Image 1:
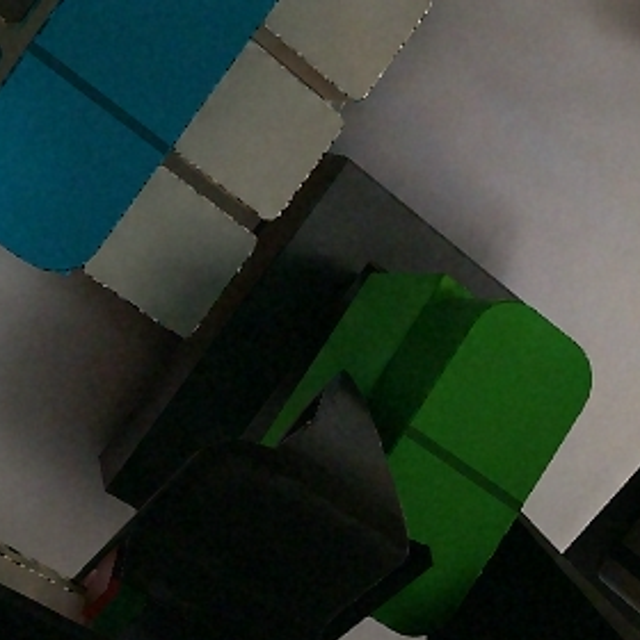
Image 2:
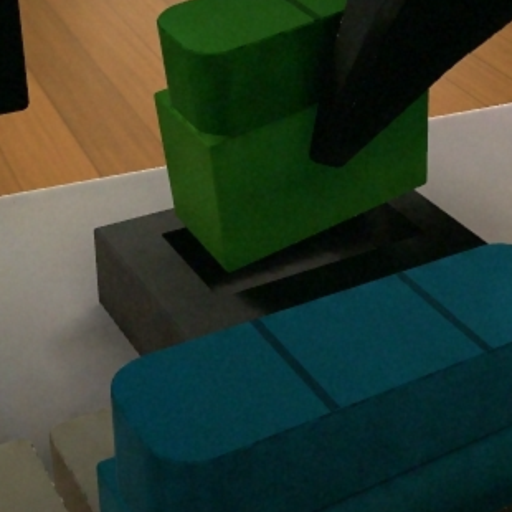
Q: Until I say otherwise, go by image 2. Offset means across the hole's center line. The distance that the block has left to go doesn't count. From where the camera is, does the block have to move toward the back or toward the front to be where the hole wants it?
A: back
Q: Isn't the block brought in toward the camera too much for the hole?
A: Yes
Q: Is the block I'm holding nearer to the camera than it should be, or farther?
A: It's nearer than it should be.
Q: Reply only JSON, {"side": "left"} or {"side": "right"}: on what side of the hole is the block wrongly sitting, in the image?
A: {"side": "right"}
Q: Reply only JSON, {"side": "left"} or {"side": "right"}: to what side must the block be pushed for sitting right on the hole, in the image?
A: {"side": "left"}
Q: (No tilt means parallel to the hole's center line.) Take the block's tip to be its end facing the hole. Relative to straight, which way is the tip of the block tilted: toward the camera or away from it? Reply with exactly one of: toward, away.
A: away
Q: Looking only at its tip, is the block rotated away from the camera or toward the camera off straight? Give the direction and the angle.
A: Away from the camera, 7°
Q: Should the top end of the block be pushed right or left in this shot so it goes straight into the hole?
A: Right.
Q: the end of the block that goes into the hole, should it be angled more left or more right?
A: left
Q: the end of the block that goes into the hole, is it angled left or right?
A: right
